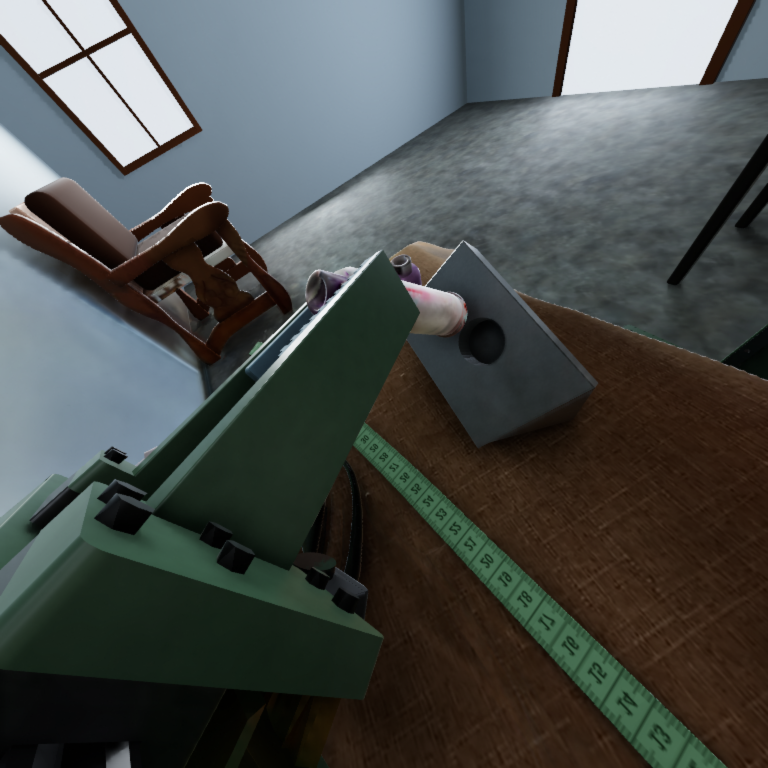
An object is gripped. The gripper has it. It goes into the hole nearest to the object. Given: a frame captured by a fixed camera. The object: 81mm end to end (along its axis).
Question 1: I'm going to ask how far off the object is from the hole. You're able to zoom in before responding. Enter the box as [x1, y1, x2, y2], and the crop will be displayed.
[380, 240, 560, 420]
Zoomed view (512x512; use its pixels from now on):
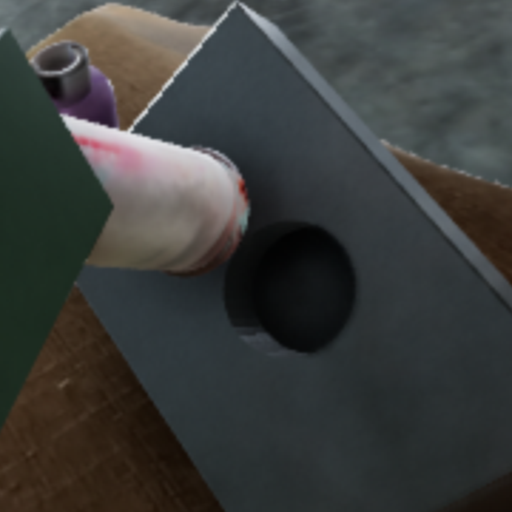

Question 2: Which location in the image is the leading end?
(191, 214)

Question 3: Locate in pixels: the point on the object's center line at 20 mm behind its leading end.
(132, 201)

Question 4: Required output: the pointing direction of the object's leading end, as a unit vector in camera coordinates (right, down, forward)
[0.68, -0.09, 0.73]

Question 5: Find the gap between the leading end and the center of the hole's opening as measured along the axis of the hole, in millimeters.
11 mm

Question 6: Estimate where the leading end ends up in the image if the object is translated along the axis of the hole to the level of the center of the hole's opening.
(219, 218)

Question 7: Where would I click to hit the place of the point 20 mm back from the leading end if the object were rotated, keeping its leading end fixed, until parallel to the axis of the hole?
(131, 204)

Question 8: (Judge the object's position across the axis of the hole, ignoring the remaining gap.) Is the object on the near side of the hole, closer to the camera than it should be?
No

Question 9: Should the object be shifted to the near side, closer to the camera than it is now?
Yes

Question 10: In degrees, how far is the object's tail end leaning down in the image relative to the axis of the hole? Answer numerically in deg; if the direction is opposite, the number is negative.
-1

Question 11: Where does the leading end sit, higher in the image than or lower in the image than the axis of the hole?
higher

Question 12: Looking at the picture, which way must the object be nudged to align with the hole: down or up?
Down

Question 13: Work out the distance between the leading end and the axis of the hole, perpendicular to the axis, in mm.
20 mm
